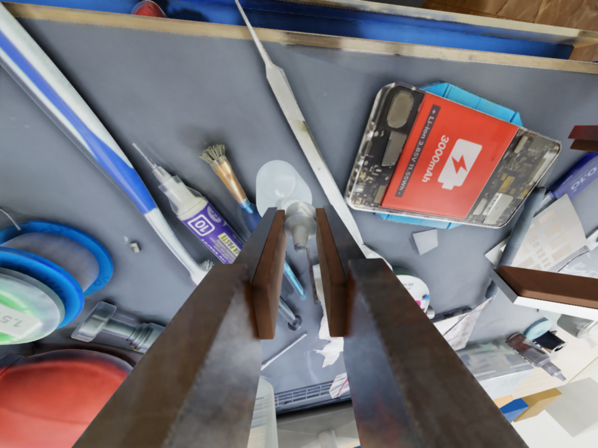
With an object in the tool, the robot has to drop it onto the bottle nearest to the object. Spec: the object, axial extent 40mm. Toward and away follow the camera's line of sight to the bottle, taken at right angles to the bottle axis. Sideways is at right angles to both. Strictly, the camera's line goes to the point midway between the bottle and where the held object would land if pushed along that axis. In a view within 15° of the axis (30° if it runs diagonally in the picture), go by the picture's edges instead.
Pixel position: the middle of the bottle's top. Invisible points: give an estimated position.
[293, 210]
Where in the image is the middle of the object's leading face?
[300, 215]
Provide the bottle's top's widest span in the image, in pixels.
22
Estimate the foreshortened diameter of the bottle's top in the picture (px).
20
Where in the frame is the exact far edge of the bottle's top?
[297, 219]
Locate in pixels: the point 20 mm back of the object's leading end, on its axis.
[300, 248]
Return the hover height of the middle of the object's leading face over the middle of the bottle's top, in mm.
5
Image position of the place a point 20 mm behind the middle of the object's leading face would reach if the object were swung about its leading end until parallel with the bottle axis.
[313, 239]
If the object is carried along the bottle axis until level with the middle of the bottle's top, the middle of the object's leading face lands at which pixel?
[298, 210]
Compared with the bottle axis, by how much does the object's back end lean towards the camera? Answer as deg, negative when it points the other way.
-3.5
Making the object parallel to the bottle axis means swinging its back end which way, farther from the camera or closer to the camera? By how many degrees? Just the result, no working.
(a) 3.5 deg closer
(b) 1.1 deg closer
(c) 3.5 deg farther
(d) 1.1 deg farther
a
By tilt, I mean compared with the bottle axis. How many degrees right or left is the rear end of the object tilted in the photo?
15.1° left.
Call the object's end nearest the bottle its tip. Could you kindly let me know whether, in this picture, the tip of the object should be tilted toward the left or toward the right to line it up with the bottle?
The tip should be tilted toward the left.
